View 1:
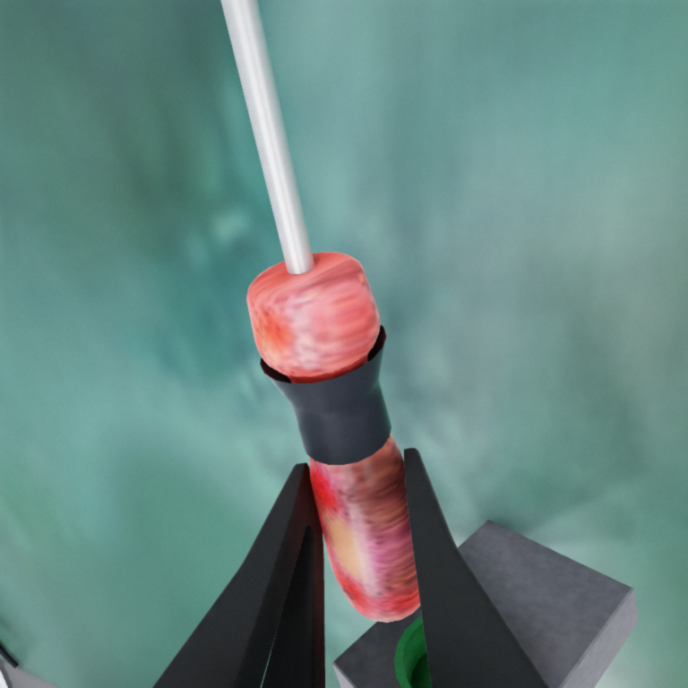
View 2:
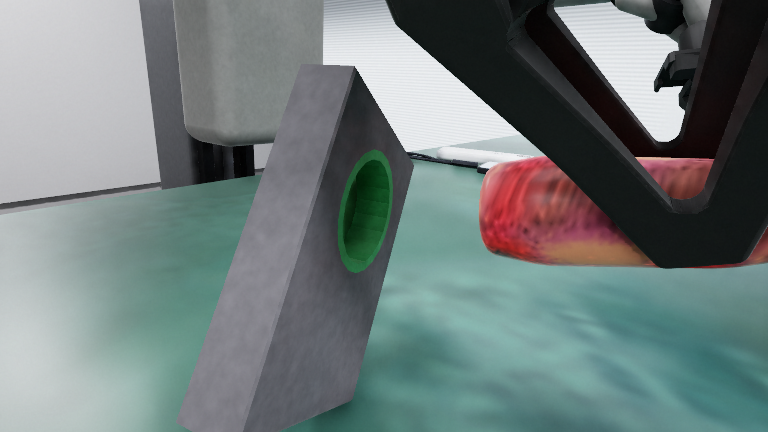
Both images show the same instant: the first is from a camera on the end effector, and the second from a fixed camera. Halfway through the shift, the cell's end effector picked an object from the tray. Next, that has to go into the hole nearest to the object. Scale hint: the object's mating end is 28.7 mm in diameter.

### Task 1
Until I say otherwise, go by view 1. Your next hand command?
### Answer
Swing the object's rear end 12° away from the camera, pivoting on its leading end. Move the object 12.4 mm right and 2.3 mm toward the camera. Then guide it straight in.
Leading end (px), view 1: [388, 583]
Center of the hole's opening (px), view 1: [449, 656]
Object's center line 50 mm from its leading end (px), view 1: [356, 467]
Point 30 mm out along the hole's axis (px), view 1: [430, 585]
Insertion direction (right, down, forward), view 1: [0.26, 0.92, 0.29]
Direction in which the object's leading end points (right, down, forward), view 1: [0.21, 0.85, 0.49]
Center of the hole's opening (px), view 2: [369, 211]
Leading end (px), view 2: [489, 209]
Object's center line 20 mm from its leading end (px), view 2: [564, 210]
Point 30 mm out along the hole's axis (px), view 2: [468, 230]
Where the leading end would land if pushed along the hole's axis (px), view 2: [385, 192]
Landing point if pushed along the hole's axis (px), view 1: [411, 660]
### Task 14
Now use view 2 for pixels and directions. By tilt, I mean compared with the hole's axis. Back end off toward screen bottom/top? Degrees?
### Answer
Toward screen top, 8°
